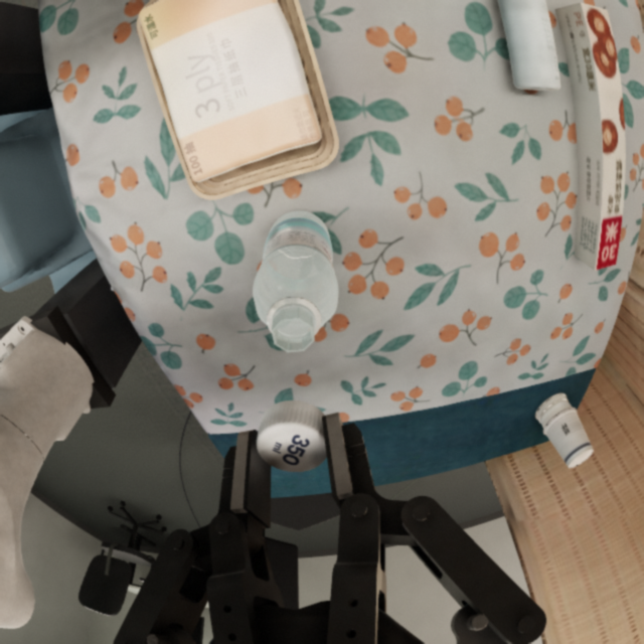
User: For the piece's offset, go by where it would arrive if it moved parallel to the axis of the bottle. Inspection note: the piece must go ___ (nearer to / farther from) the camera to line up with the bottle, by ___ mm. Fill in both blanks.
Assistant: Nearer to, 6.8 mm
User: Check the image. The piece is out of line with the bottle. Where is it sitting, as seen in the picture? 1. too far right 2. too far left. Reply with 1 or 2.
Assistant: 1
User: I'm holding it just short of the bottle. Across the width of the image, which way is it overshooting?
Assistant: To the right.
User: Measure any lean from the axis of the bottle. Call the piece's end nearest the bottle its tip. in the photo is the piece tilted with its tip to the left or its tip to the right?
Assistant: right
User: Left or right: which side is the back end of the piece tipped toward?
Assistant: Left
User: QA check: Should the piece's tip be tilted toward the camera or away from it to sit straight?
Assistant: The tip should be tilted 10° toward the camera.
